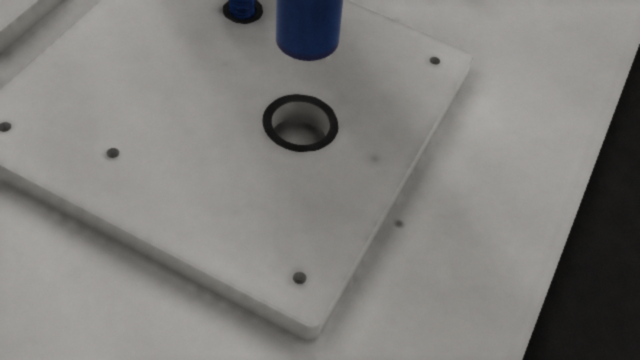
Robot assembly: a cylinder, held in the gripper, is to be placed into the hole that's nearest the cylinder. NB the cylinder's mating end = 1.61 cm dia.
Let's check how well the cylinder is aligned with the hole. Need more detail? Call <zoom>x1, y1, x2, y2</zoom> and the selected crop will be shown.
<zoom>200, 0, 400, 200</zoom>
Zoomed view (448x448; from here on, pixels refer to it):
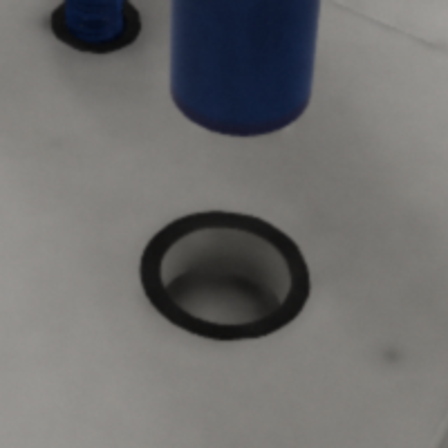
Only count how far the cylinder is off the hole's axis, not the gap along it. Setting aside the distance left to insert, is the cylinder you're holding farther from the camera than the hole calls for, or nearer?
Nearer
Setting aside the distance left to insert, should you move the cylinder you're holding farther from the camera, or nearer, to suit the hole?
Farther
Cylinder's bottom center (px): (240, 89)
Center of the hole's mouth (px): (226, 273)
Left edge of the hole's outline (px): (160, 264)
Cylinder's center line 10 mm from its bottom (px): (243, 20)
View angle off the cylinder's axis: 47°
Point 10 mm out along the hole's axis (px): (233, 220)
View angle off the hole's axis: 41°
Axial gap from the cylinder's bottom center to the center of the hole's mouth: 32.2 mm
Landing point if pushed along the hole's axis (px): (215, 277)
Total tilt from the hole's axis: 4°
